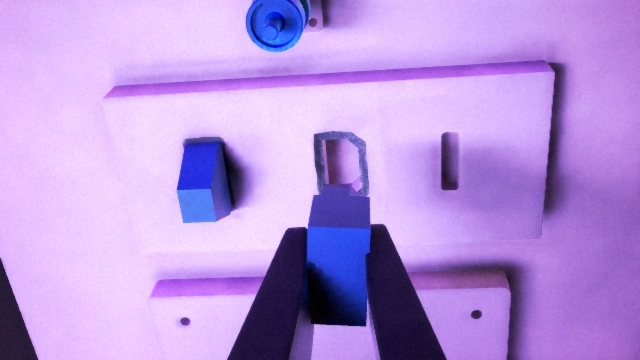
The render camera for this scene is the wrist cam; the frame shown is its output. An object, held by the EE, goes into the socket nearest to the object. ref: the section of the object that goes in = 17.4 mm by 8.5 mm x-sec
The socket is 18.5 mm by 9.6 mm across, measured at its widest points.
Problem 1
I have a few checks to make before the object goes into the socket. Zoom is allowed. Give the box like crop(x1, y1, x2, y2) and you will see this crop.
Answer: crop(150, 30, 450, 330)
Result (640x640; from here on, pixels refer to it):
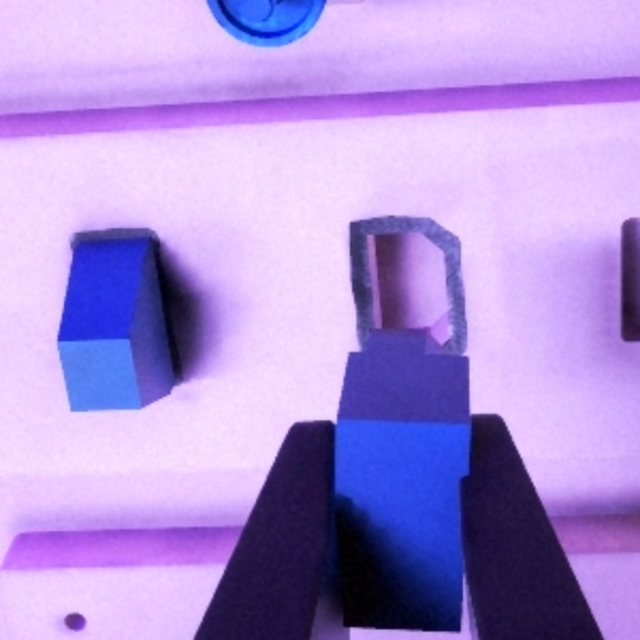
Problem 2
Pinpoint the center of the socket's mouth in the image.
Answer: (409, 298)
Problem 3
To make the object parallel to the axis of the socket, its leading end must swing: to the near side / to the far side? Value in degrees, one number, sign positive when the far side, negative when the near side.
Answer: -7
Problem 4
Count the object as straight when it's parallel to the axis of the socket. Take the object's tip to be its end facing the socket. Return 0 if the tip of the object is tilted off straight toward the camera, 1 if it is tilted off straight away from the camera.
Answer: 1
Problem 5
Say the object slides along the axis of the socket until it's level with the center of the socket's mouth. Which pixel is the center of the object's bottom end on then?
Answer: (418, 265)
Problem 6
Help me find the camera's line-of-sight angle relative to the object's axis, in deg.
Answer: 25
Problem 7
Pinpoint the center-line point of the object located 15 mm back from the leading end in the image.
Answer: (404, 474)
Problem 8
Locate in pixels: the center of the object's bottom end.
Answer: (409, 407)
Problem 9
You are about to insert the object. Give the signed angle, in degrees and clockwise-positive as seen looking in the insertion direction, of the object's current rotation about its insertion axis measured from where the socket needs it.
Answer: +5°
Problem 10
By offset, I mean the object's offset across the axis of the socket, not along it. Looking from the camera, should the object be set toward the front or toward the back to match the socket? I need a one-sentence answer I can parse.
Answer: It should be set toward the back.
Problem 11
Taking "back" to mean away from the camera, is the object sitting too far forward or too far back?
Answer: too far forward
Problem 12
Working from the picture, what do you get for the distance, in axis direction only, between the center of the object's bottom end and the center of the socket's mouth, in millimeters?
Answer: 34.3
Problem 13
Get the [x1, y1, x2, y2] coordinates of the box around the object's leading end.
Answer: [367, 328, 452, 482]
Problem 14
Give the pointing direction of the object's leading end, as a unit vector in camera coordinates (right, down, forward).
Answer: [0.06, -0.36, 0.93]
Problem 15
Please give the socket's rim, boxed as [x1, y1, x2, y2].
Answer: [367, 232, 449, 363]
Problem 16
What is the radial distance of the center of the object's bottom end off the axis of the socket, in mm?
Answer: 4.9
